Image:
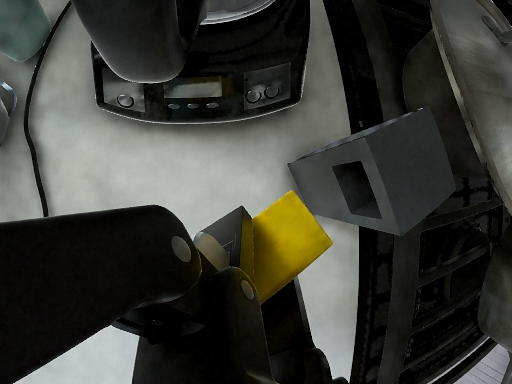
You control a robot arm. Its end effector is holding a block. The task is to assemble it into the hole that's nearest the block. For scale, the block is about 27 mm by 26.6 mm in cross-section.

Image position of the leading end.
(303, 221)
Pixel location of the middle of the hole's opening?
(355, 190)
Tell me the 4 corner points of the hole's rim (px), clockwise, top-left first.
(331, 166), (360, 160), (382, 219), (350, 213)
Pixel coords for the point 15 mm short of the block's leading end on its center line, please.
(276, 242)
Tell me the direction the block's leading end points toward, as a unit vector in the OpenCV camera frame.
[0.79, -0.57, 0.25]
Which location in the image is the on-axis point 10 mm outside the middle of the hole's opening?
(338, 200)
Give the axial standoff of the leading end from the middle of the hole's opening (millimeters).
29
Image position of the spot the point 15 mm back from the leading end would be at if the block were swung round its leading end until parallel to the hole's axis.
(272, 237)
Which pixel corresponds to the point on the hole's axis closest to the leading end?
(303, 220)
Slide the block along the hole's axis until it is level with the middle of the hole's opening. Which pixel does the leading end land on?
(356, 191)
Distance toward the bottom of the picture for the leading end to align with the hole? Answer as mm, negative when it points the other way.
-1
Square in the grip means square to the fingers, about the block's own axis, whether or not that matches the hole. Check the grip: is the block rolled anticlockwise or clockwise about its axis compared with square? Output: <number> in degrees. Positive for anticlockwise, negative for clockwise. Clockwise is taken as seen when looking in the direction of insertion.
27.0
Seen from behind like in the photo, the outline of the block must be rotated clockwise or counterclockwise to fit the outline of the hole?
clockwise
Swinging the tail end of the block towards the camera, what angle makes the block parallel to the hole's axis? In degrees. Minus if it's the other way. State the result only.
-4.7
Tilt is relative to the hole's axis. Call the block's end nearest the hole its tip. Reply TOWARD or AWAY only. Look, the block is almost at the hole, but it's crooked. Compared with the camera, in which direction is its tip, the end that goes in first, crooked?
AWAY
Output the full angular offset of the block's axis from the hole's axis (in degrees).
11.6
